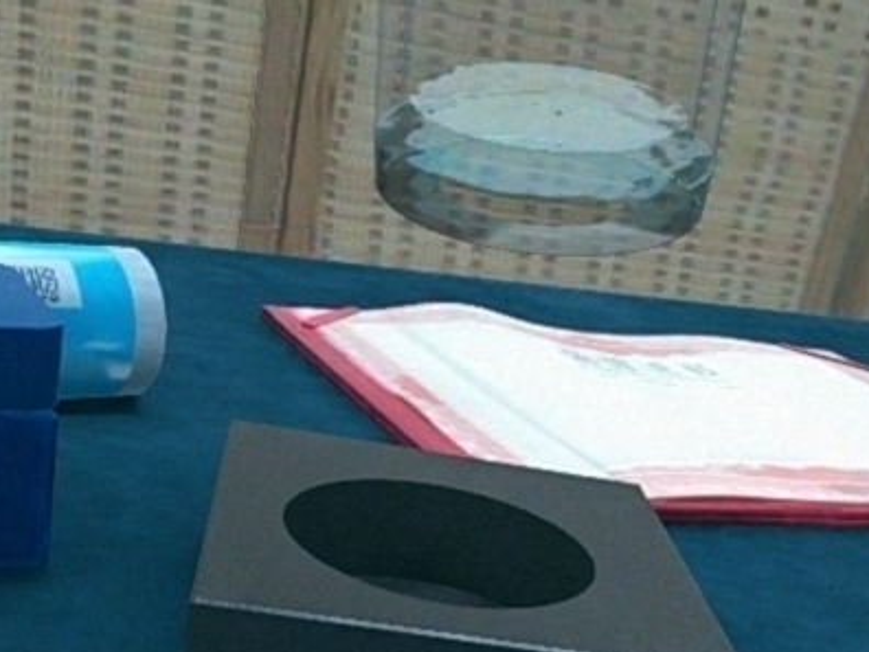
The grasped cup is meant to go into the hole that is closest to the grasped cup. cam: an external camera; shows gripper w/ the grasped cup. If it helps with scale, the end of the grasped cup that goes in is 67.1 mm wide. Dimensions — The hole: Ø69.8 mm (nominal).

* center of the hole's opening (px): (440, 538)
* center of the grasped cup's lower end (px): (538, 191)
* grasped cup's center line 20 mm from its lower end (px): (550, 89)
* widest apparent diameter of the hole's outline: 318 px
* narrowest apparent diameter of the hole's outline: 115 px
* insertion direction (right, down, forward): [-0.18, 0.89, 0.42]
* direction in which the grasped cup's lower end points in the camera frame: [-0.07, 0.79, 0.61]
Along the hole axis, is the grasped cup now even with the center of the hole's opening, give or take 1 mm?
no
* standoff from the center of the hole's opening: 75 mm
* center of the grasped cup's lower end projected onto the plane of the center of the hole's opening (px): (466, 534)
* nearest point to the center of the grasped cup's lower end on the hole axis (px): (511, 189)
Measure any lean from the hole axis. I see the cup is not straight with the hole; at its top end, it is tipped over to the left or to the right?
It is tipped to the left.
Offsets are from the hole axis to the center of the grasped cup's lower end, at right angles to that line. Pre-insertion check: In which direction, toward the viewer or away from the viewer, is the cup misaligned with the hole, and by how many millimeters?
Away from the viewer, 6 mm
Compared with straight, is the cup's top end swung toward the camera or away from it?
The top end is swung toward the camera.
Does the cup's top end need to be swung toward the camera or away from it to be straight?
The top end needs to be swung away from the camera.
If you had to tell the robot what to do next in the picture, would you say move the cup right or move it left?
I'd say move it left.
